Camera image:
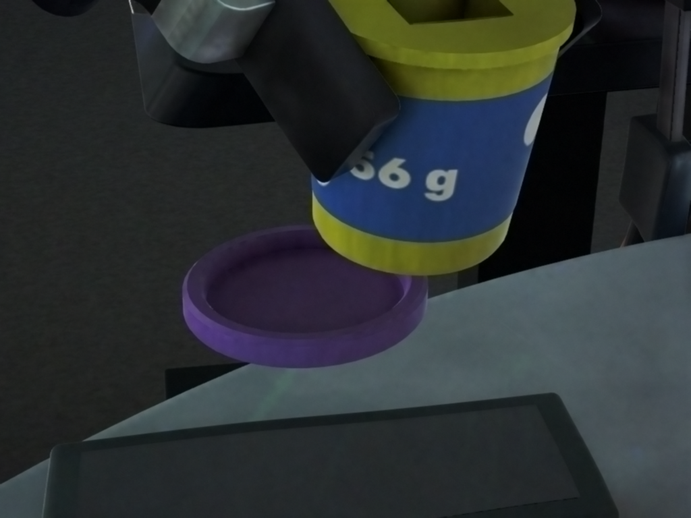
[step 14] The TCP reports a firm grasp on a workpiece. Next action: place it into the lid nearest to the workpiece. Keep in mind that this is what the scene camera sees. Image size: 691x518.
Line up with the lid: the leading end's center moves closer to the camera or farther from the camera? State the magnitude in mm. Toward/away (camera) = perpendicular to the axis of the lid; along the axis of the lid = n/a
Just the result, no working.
13 mm farther

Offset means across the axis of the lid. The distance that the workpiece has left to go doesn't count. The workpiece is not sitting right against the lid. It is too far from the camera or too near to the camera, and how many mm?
Too near to the camera, by 13 mm.

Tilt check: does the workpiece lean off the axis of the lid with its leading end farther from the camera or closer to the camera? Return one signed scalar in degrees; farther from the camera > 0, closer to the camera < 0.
5

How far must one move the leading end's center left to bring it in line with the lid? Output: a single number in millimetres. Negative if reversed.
21

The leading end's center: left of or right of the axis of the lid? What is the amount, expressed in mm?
21 mm right
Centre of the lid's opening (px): (304, 277)
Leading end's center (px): (409, 222)
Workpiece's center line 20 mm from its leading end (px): (418, 130)
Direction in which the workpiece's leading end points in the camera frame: [-0.06, 0.84, 0.54]
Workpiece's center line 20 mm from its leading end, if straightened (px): (409, 126)
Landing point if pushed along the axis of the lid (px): (409, 306)
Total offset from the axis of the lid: 25 mm
